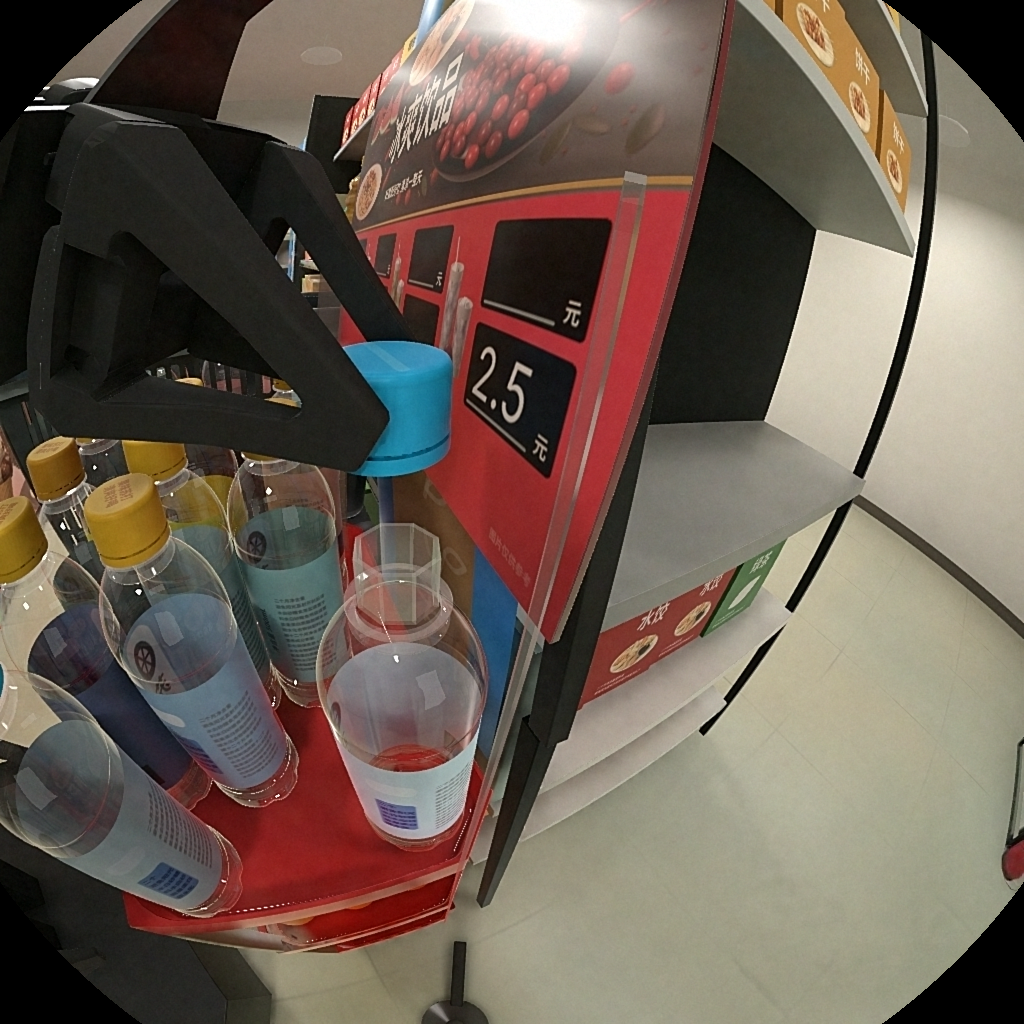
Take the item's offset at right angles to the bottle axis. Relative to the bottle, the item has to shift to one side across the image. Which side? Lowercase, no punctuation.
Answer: right

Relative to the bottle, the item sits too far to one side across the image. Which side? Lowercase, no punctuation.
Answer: left

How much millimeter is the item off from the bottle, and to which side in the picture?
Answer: 2.7 mm to the left

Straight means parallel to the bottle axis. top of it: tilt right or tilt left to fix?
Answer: right

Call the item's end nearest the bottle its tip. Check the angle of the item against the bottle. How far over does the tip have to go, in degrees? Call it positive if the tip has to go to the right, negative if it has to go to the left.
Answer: -3°

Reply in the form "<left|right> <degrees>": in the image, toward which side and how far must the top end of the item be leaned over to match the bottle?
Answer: right 3

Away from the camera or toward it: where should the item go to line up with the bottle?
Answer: Toward it

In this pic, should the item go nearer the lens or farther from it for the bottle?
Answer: Nearer

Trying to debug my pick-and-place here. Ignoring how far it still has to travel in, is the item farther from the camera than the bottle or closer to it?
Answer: Farther

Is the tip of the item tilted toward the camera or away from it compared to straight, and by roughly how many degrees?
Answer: Away from the camera, 3°
